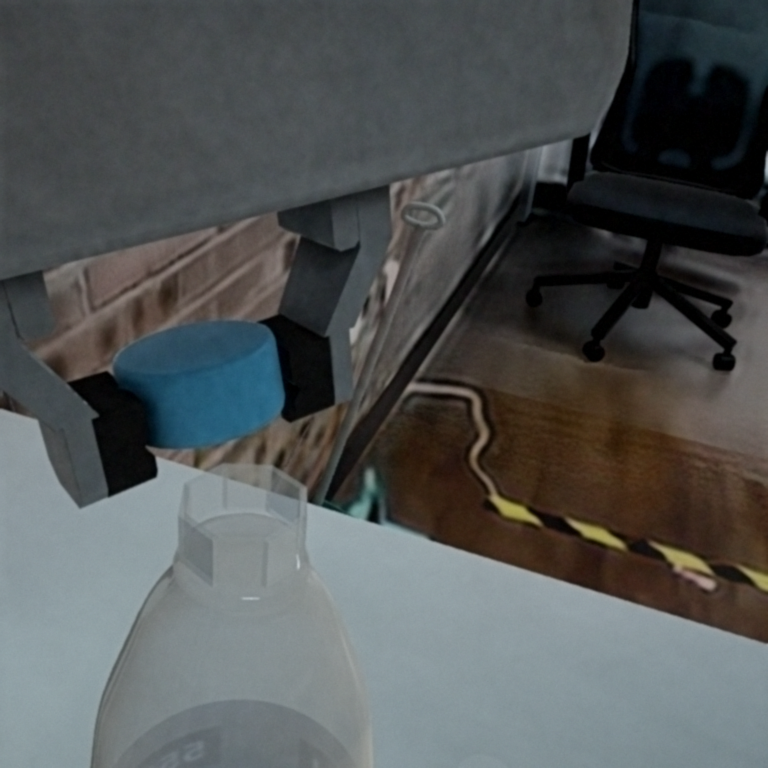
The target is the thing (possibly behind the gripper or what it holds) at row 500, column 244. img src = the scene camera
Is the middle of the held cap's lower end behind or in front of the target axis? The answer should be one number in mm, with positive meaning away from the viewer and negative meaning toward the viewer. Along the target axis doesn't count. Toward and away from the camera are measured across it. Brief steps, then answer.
Bottom at x=208, y=415, target at x=244, y=500
Gap along the axis ≈ 10.4 mm
Pushed straight on, it lands at x=207, y=458
Its miss has a component of 42.1 px away from the viewer
Scale that way ≈ 3.04 px/mm
Offset = 42.1 / 3.04 = 13.8 mm
Answer: +13.8
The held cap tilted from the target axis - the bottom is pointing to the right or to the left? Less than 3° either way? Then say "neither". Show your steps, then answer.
Bottom at x=208, y=415
10 mm back along its center line: x=198, y=368
If it were straight, that would be at x=208, y=371
The difference has a component of 10.6 px to the left
At about 5.31 px/mm, that's 10.6 / 5.31 = 2.0 mm
Its rear end leans asin(2.0 / 10) = 12° that way, so its bottom points to the right
Answer: right
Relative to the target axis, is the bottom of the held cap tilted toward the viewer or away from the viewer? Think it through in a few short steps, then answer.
Bottom at x=208, y=415
10 mm back along its center line: x=198, y=368
If it were straight, that would be at x=208, y=371
The difference has a component of 3.9 px away from the viewer
At about 2.56 px/mm, that's 3.9 / 2.56 = 1.5 mm
Its rear end leans asin(1.5 / 10) = 9° that way, so its bottom points toward the viewer
Answer: toward
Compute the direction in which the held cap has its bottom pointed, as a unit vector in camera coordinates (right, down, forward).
[0.11, 0.92, 0.39]
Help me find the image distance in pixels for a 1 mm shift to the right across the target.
5.3
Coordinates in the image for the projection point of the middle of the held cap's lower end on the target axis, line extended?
x=245, y=456
